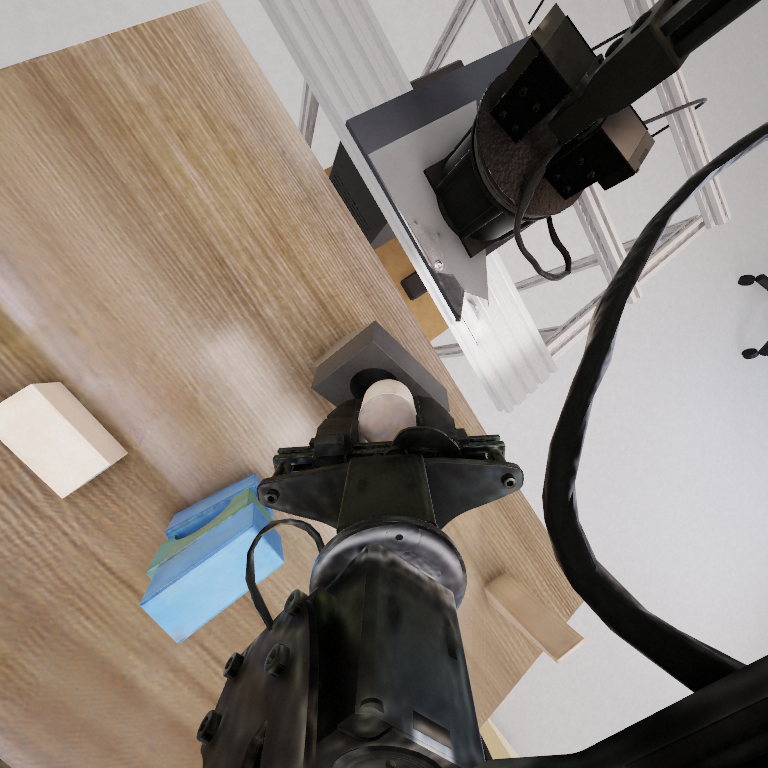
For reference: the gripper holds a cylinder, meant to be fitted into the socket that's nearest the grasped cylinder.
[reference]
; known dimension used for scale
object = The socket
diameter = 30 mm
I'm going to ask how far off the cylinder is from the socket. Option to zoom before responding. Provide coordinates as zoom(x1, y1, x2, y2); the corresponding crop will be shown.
zoom(330, 320, 500, 490)
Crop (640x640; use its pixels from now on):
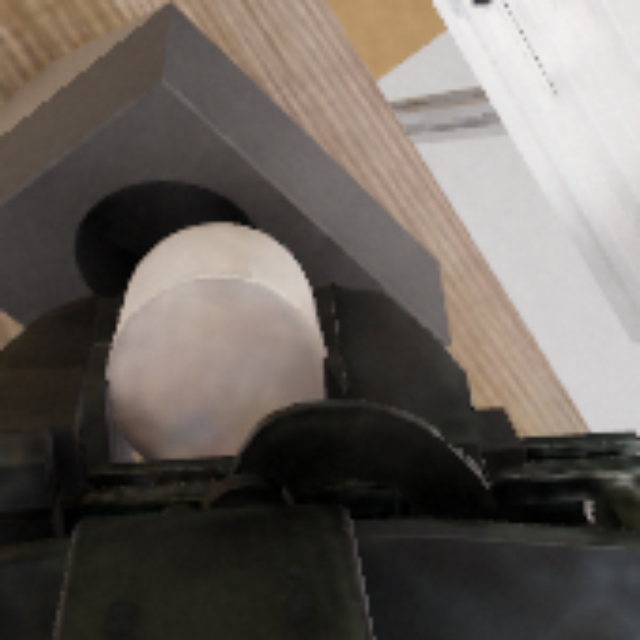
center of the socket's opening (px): (168, 255)
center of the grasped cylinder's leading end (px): (219, 314)
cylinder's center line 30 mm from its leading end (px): (218, 382)
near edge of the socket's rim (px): (171, 181)
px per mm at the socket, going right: 6.3
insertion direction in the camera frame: [0.04, -0.65, 0.76]
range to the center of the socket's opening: 19.7 cm
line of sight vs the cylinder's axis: 17°
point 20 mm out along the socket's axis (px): (161, 346)
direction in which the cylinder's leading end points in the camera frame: [0.02, -0.23, 0.97]
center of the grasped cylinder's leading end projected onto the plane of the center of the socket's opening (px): (220, 264)
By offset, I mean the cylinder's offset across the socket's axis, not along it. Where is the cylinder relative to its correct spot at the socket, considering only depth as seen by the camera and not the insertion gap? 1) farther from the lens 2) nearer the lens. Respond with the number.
1
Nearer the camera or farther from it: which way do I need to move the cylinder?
Nearer the camera.
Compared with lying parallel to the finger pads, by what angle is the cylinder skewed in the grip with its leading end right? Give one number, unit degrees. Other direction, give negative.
0
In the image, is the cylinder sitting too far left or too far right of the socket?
Right
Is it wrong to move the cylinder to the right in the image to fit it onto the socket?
Yes
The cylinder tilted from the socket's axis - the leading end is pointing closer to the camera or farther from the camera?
farther
